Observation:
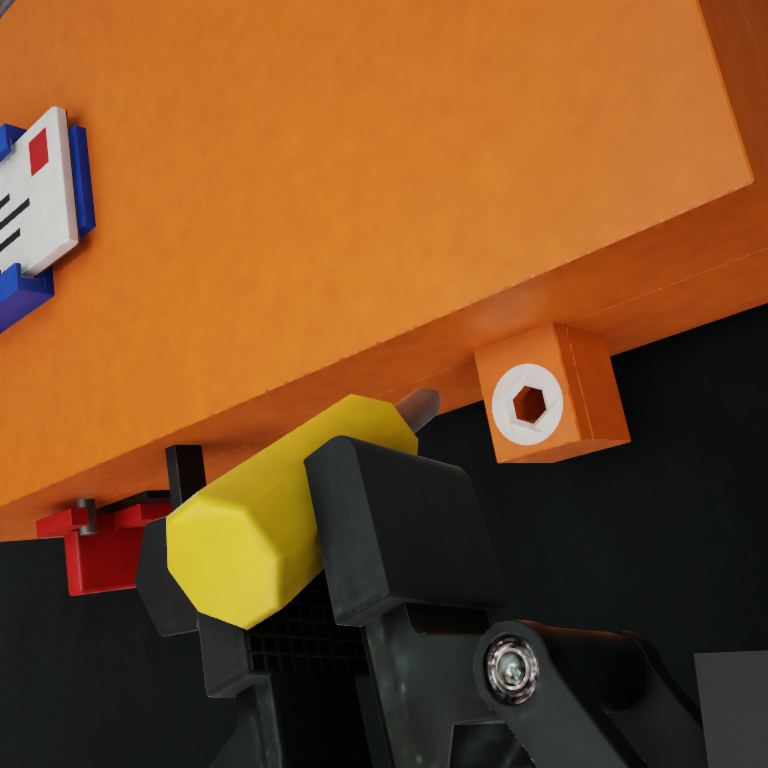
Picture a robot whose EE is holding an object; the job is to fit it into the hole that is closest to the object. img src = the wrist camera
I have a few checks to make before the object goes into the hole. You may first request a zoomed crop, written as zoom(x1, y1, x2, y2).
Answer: zoom(290, 180, 650, 540)
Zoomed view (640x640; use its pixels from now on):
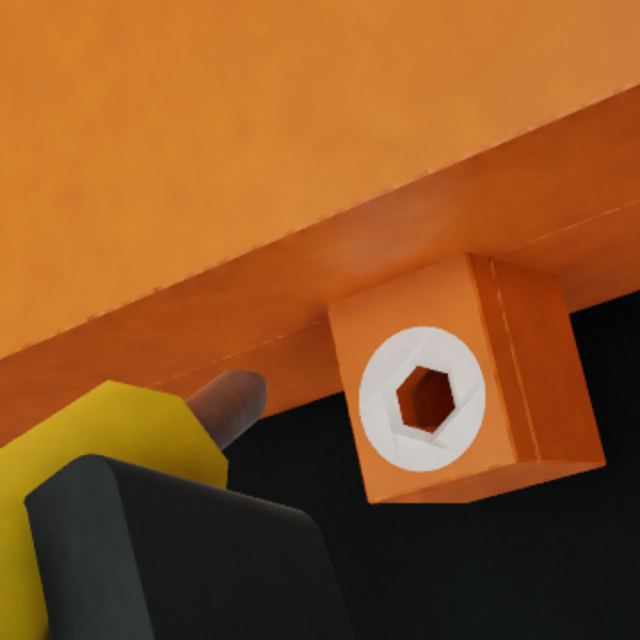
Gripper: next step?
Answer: Tilt the object's tail end 19.4 deg toward the top of the picture and 15.6 deg away from the viewer, pivoting on its leading end. Shift the object 1.9 mm away from the viewer. Then slide it straight in.
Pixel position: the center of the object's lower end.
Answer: (256, 383)
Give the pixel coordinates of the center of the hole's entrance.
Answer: (420, 399)
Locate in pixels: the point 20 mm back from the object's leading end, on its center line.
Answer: (156, 462)
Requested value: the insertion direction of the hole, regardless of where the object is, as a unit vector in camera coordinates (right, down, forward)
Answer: [0.65, 0.07, 0.76]
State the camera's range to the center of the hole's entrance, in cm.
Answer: 15.7 cm
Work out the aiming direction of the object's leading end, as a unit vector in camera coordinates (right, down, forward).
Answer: [0.43, -0.29, 0.86]
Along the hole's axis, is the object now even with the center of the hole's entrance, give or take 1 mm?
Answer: No
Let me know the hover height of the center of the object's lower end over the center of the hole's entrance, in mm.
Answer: 30.6
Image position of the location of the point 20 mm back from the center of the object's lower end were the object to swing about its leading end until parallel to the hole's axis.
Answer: (99, 368)
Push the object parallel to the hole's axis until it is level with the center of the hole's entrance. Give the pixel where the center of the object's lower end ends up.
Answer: (436, 401)
